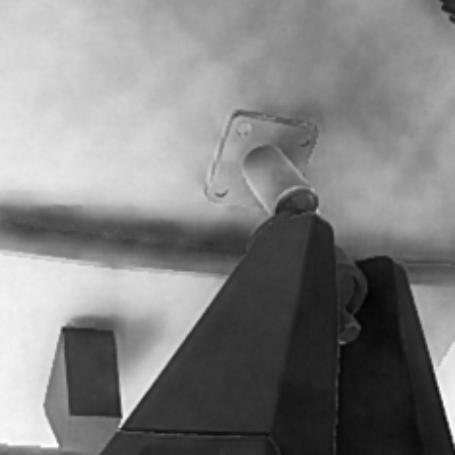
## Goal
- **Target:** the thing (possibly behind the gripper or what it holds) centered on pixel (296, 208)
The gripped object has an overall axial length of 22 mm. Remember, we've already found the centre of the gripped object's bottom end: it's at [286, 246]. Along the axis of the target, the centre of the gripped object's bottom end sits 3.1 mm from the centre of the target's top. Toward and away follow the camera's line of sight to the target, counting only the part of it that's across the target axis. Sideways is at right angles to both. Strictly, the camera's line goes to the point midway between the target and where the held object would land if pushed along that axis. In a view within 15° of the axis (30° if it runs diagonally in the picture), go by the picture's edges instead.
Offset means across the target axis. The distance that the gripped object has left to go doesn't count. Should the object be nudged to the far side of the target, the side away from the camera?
No

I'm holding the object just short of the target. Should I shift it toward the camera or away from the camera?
I should shift it toward the camera.

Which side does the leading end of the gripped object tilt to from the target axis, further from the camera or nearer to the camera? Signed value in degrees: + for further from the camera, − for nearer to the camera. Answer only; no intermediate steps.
0

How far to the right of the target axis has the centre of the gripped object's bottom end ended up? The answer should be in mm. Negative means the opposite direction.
-5

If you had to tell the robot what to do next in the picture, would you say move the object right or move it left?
I'd say move it right.
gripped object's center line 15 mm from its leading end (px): [326, 303]
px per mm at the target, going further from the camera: 4.7
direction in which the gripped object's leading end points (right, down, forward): [-0.36, -0.35, 0.86]
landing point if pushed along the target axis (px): [279, 235]
